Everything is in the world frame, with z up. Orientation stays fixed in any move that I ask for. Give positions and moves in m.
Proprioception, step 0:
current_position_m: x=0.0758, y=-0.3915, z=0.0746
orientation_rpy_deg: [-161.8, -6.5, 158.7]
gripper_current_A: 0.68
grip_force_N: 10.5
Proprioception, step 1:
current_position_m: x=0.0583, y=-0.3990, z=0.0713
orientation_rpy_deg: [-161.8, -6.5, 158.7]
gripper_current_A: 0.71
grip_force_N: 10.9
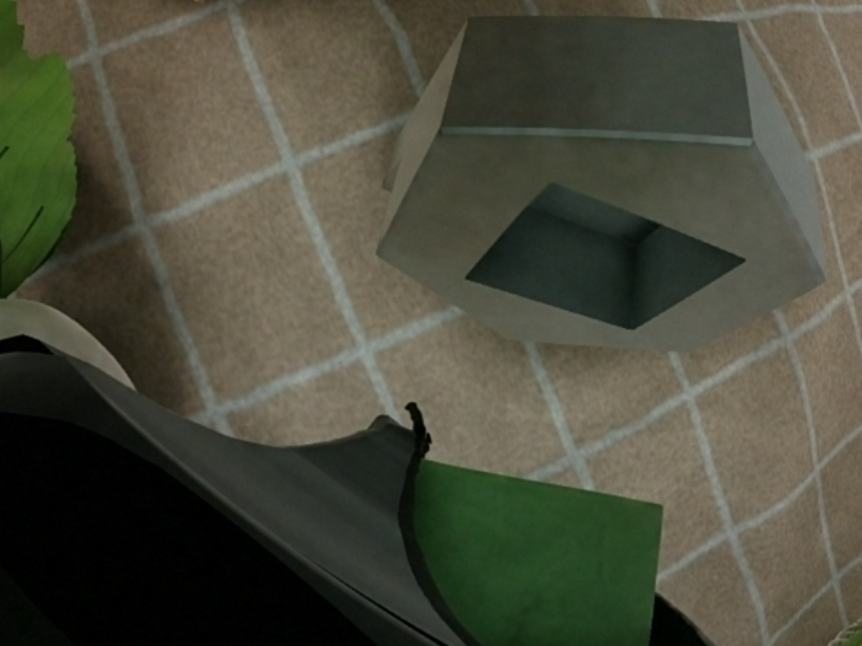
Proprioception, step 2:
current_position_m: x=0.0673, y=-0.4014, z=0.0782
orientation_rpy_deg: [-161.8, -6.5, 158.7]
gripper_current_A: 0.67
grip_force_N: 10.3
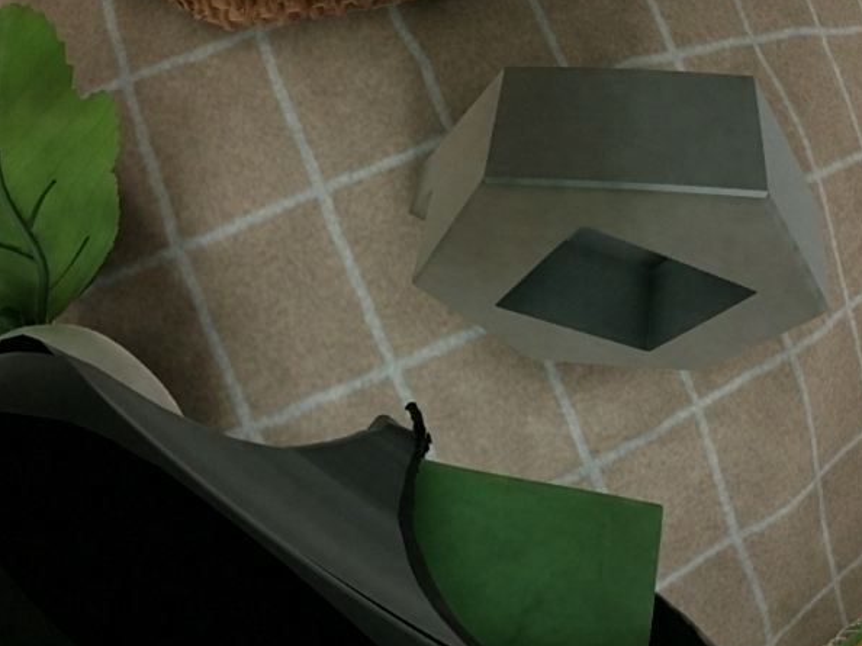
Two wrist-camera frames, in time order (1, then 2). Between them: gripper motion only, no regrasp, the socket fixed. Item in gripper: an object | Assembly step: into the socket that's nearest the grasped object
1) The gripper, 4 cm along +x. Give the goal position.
x=0.1073, y=-0.4014, z=0.0782

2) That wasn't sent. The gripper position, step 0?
x=0.0758, y=-0.3915, z=0.0746
